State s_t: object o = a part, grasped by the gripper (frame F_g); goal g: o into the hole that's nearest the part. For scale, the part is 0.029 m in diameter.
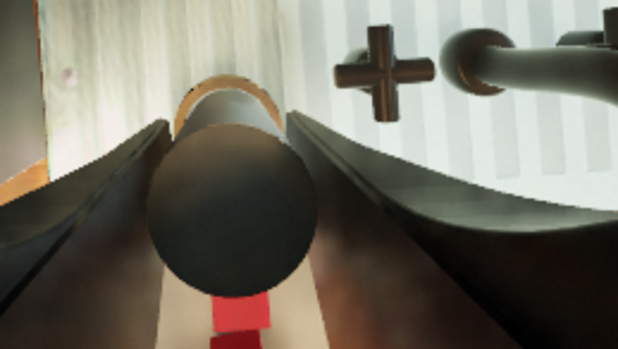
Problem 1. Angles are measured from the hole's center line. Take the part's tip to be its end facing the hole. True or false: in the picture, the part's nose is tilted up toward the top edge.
False
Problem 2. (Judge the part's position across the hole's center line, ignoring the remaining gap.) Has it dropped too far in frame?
No
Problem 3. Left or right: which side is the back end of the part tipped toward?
Left
